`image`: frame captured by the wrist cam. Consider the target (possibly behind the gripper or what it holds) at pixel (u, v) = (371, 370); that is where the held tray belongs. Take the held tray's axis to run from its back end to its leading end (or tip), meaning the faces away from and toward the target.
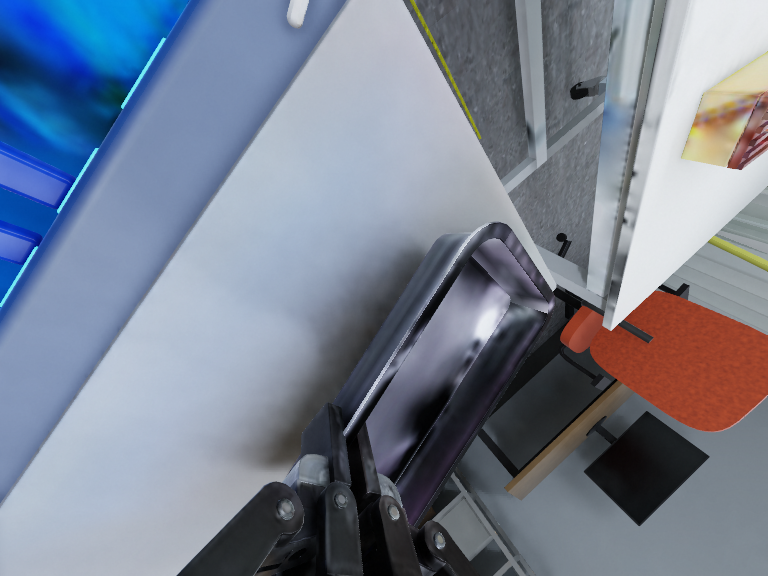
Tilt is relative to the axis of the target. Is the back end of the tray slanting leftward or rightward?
It slants rightward.
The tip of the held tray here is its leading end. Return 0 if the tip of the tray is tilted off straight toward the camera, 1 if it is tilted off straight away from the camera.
1
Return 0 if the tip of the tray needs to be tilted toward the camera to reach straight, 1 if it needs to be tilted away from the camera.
0
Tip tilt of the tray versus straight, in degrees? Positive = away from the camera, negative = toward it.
+5°
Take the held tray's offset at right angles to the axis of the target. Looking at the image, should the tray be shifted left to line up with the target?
No
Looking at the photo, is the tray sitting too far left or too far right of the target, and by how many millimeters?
Too far left, 9.5 mm
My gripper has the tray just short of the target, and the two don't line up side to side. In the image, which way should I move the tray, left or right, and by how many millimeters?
Right, 9.5 mm
